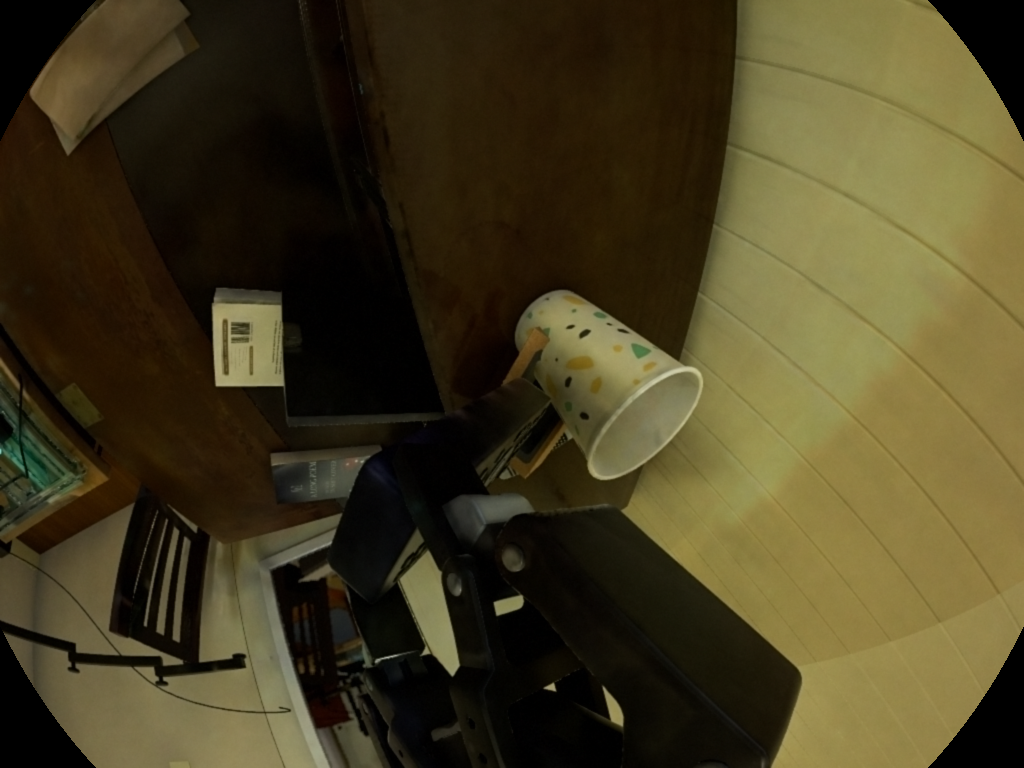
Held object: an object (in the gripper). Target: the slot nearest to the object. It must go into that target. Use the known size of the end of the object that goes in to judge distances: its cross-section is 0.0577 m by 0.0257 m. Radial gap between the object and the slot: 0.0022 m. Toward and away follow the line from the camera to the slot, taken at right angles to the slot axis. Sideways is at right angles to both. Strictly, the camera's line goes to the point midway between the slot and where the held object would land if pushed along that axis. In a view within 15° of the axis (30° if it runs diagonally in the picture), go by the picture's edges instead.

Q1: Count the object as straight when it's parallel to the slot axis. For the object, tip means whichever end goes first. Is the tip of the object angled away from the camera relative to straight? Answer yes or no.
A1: yes

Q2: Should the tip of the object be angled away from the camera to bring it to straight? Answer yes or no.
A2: no

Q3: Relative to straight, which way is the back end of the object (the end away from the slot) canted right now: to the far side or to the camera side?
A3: Camera side

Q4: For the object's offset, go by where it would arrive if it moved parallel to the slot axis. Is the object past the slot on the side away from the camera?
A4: Yes
